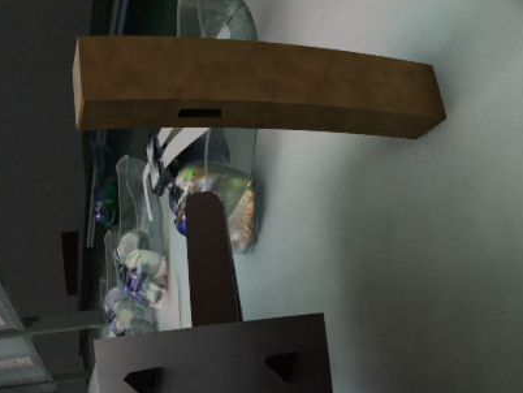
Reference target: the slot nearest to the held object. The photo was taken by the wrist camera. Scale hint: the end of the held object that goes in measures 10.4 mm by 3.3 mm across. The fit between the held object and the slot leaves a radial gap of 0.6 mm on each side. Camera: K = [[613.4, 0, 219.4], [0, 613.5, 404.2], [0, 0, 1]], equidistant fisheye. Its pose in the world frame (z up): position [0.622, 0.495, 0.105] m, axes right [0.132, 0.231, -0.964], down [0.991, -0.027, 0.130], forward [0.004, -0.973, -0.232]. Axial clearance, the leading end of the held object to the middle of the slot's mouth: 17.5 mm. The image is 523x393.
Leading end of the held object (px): [203, 191]
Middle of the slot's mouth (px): [202, 113]
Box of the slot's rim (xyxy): [176, 108, 228, 117]
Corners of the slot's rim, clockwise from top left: [180, 108], [228, 109], [222, 117], [176, 117]
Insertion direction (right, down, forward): [-0.13, -0.99, 0.00]
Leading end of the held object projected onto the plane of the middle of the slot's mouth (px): [194, 128]
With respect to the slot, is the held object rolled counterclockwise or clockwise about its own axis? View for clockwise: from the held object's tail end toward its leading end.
Counterclockwise
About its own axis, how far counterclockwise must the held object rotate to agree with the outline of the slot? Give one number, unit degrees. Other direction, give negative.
-31
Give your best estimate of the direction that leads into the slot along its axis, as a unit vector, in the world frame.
[-1.00, 0.00, 0.00]
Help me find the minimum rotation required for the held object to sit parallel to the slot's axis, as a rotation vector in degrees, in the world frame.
[0, -3, 16]
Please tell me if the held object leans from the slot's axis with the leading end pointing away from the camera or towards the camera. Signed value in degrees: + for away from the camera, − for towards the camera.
-17
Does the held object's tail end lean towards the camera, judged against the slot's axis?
No
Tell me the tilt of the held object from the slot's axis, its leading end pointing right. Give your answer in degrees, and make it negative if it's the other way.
1
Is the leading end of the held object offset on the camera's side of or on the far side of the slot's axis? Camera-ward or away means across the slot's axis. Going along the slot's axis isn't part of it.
Far side
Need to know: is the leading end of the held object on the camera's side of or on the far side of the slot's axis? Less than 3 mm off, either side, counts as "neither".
Far side
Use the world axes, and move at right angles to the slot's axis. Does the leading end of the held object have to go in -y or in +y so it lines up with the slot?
+y
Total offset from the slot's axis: 8.6 mm
